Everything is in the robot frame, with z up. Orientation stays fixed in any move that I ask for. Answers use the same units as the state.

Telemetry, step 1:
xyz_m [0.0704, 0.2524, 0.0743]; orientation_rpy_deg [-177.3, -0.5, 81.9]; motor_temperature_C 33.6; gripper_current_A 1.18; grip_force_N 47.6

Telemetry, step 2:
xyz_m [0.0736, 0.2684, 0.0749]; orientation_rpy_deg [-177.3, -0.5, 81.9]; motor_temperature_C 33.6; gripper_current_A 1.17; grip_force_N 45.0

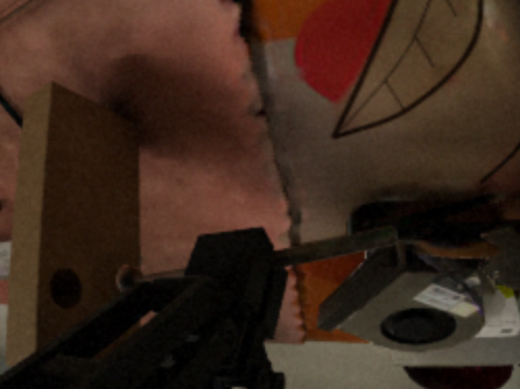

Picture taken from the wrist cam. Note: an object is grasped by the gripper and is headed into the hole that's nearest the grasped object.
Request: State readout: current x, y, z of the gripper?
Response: [0.0736, 0.2684, 0.0749]
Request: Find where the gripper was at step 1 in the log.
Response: [0.0704, 0.2524, 0.0743]
